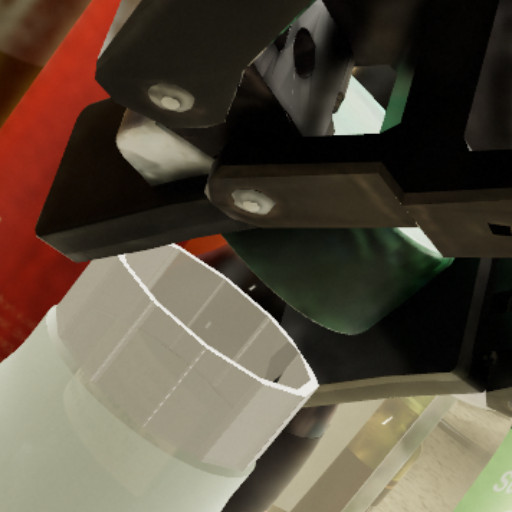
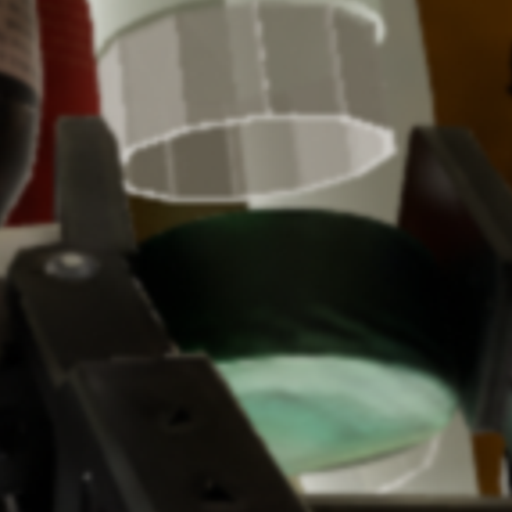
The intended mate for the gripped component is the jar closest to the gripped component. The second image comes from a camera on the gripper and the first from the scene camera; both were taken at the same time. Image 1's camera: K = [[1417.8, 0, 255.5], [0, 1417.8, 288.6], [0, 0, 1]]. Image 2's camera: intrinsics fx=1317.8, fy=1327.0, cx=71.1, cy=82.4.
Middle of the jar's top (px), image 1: (217, 309)
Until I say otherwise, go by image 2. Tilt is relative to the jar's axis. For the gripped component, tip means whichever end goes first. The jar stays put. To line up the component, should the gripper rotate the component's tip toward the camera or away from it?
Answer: Rotate the tip 14° toward the camera.
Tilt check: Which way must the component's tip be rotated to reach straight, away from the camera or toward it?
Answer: The tip must be rotated 14° toward the camera.
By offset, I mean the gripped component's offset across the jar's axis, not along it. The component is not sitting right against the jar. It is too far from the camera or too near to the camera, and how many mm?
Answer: Too far from the camera, by 3 mm.
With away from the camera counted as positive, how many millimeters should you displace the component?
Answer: -3 mm
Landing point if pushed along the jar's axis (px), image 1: (206, 296)
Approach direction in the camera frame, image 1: [-0.61, 0.76, 0.23]
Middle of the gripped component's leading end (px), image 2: (267, 286)
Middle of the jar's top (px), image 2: (251, 161)
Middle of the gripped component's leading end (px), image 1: (271, 214)
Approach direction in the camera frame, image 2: [-0.07, -0.93, 0.35]
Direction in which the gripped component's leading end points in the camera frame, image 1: [-0.71, 0.59, 0.38]
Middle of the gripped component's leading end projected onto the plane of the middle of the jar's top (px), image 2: (253, 168)
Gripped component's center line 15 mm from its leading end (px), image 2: (279, 404)
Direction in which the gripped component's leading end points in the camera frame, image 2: [-0.01, -0.83, 0.56]
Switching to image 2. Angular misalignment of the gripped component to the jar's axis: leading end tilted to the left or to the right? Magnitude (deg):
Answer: Right, 1°
